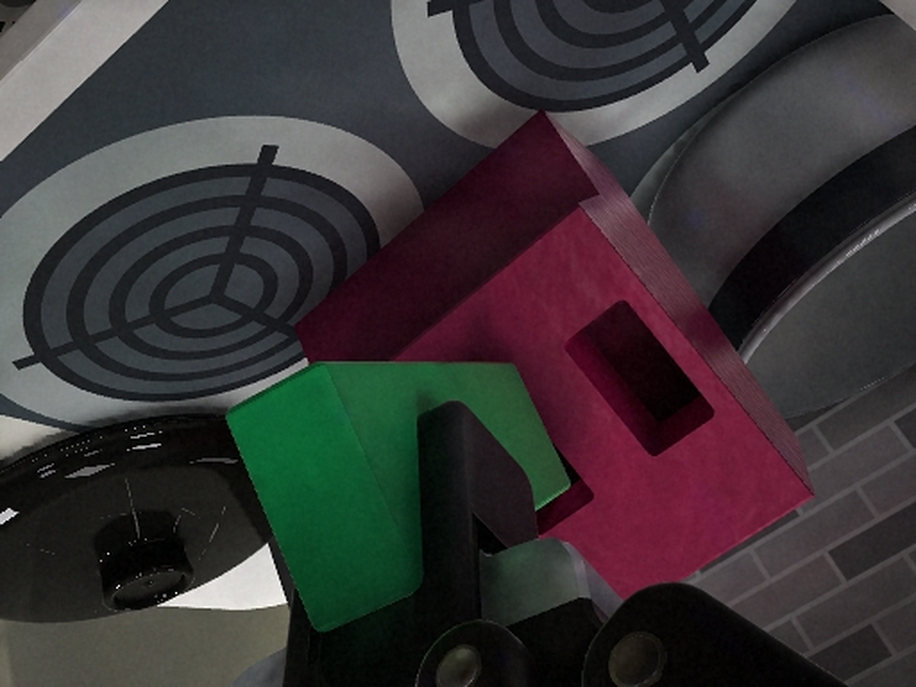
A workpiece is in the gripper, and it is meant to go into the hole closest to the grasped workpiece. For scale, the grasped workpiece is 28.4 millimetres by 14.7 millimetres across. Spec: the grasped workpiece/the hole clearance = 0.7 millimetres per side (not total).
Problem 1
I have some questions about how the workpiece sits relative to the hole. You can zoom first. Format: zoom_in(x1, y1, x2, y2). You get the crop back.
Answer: zoom_in(260, 147, 800, 687)
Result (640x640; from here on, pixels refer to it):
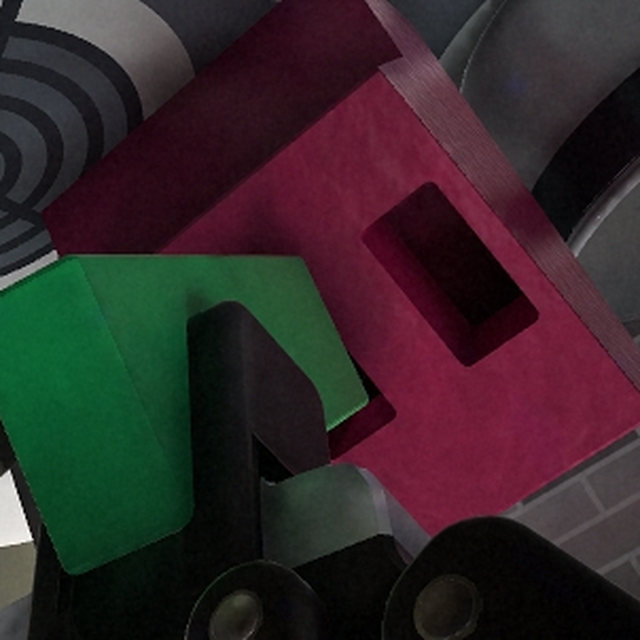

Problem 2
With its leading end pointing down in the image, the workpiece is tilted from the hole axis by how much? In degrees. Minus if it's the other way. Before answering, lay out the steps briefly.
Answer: Leading end at x=299, y=344
50 mm back along its center line: x=204, y=373
If it were straight, that would be at x=221, y=458
The difference has a component of 79.0 px up in the image
At about 7.19 px/mm, that's 79.0 / 7.19 = 11.0 mm
Its back end leans asin(11.0 / 50) = 13° that way, so its leading end points down in the image
Answer: 13

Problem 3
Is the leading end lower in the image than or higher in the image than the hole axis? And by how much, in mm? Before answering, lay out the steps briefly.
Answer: Leading end at x=299, y=344, hole at x=312, y=374
Gap along the axis ≈ 3.7 mm
Pushed straight in, it lands at x=304, y=338
Its miss has a component of 35.6 px up in the image
Scale that way ≈ 5.35 px/mm
Offset = 35.6 / 5.35 = 6.7 mm
Answer: Higher, 6.7 mm

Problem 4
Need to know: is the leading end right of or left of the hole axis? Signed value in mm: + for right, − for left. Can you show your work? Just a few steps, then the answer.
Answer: Leading end at x=299, y=344, hole at x=312, y=374
Gap along the axis ≈ 3.7 mm
Pushed straight in, it lands at x=304, y=338
Its miss has a component of 8.8 px left
Scale that way ≈ 5.53 px/mm
Offset = 8.8 / 5.53 = 1.6 mm
Answer: -1.6

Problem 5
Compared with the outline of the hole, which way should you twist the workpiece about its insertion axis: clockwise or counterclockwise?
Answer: Twist it counterclockwise.

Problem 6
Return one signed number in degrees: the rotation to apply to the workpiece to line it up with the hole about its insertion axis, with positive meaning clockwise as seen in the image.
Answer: -11

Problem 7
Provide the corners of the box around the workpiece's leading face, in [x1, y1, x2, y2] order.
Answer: [229, 252, 372, 436]

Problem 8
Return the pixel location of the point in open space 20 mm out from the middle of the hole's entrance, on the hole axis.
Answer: x=288, y=414

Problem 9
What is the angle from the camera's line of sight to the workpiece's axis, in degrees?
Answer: 15 deg

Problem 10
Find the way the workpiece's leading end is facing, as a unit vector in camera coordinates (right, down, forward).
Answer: [0.31, 0.02, 0.95]

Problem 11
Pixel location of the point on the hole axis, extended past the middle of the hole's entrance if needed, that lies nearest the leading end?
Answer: x=308, y=381
